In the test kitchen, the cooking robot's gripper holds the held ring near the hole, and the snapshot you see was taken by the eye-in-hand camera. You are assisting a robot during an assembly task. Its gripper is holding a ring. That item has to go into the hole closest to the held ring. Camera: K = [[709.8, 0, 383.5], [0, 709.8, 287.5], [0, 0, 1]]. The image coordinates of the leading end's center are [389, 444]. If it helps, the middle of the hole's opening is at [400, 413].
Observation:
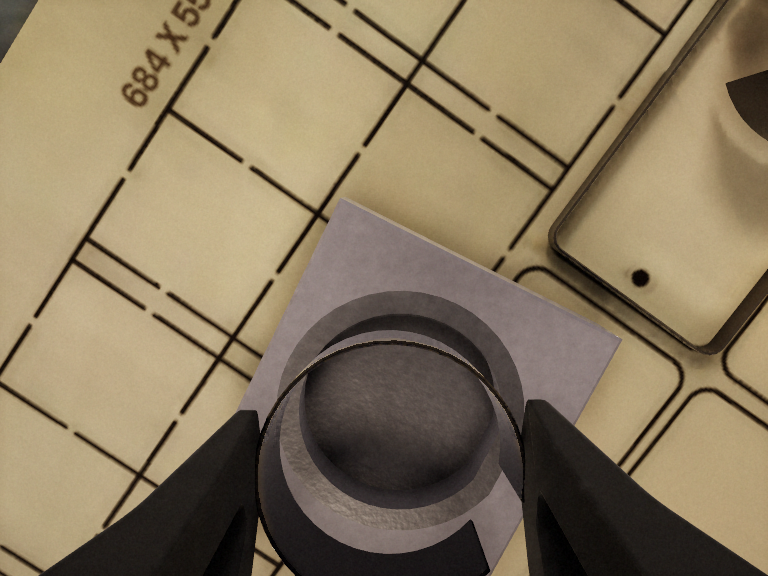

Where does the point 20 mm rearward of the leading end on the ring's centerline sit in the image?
[390, 472]

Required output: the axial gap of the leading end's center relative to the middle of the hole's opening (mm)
27 mm

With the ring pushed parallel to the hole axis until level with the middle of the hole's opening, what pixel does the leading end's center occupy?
[389, 401]

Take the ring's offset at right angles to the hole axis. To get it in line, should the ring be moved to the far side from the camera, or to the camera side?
To the far side from the camera, 3 mm.

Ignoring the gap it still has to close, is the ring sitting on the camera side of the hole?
Yes

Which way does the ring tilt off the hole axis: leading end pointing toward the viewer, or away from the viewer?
away

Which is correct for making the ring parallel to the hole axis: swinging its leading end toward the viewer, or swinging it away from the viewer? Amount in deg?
toward, 7.2°
